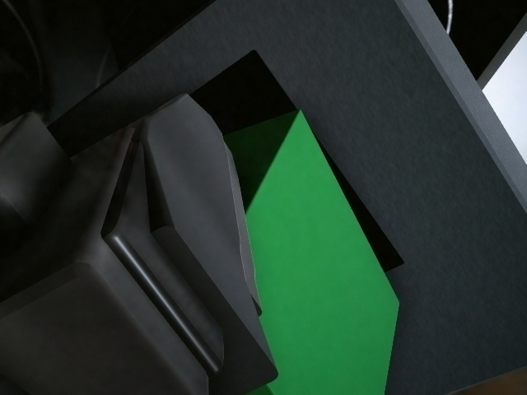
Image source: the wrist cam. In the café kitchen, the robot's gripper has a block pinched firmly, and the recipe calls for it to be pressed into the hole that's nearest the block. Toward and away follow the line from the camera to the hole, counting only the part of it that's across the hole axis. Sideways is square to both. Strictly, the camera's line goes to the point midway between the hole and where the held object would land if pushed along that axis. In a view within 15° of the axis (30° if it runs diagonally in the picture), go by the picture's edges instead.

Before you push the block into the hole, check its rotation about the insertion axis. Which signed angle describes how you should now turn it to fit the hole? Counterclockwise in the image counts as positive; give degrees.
+10°
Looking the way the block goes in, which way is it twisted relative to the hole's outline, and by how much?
Clockwise, 10°
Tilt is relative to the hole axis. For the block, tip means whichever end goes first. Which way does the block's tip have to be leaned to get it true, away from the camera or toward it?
Away
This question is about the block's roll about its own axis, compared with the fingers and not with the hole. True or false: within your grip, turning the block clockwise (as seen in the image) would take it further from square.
True
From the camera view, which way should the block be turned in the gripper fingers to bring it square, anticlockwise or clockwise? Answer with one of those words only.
anticlockwise
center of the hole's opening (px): x=256, y=206
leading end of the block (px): x=279, y=231
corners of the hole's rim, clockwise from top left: x=110, y=150, x=254, y=48, x=405, y=263, x=257, y=331
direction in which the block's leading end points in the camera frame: [0.28, -0.57, 0.77]
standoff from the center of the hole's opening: 4 mm
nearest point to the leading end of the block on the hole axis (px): x=250, y=216
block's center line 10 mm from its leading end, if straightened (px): x=266, y=265
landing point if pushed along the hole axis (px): x=284, y=220
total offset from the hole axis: 5 mm
